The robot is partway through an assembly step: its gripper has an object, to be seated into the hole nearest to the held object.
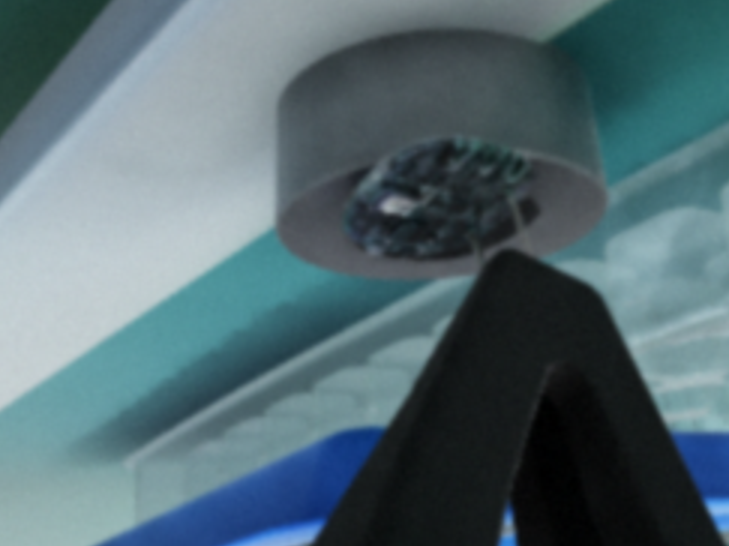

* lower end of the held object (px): [437, 195]
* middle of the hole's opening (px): [445, 226]
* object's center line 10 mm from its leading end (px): [450, 267]
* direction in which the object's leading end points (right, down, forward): [-0.20, -0.80, 0.56]
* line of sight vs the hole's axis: 68.2°
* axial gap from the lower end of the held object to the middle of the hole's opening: 0.20 cm
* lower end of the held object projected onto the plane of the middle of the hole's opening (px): [435, 180]
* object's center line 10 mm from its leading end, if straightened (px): [443, 273]
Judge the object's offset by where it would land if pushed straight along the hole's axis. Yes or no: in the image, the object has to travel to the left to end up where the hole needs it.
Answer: No
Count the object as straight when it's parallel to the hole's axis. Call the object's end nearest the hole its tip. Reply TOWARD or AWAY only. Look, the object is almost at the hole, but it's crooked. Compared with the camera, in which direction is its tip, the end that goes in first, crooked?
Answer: AWAY
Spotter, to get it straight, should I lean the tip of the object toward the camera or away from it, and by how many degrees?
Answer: Toward the camera, 8.3°
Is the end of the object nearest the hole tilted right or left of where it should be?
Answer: left
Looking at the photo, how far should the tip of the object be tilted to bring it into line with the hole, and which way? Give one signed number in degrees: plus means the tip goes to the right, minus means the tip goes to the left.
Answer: 4.9°
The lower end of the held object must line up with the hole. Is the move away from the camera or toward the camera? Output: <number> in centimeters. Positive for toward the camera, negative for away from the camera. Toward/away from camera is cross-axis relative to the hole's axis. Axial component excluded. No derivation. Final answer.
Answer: -1.53
